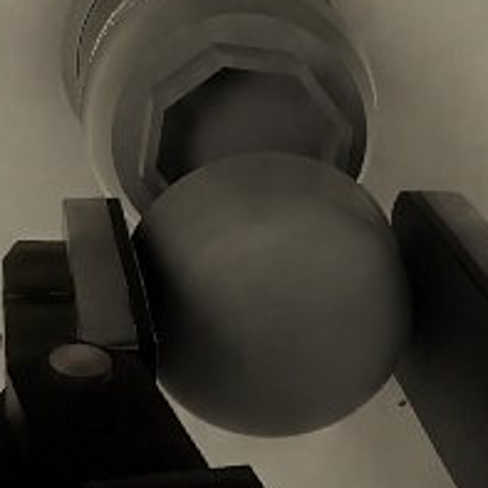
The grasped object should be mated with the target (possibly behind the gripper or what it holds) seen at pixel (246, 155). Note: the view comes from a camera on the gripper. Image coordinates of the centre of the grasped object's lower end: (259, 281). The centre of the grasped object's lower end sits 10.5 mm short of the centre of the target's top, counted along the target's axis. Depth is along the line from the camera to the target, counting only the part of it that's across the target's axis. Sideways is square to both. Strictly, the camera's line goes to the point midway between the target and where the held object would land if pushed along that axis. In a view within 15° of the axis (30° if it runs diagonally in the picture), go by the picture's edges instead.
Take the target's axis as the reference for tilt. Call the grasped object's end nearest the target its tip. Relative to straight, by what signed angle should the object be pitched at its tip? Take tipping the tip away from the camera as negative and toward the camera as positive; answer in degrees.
-8°
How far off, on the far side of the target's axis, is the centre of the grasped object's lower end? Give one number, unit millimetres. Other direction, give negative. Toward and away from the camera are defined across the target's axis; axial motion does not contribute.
11
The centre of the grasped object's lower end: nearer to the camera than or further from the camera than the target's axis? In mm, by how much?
11 mm further
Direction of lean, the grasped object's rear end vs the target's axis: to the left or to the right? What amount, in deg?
1° right
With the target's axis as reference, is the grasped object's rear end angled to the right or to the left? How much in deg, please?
1° right
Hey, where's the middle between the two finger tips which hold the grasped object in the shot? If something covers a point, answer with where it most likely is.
(250, 277)
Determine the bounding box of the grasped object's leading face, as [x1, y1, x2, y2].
[121, 152, 399, 402]
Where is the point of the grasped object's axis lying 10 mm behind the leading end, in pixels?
(277, 323)
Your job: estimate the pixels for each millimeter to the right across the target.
8.6
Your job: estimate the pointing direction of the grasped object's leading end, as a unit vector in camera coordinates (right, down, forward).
[0.02, -0.32, 0.95]
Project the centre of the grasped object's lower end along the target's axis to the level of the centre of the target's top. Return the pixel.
(248, 252)
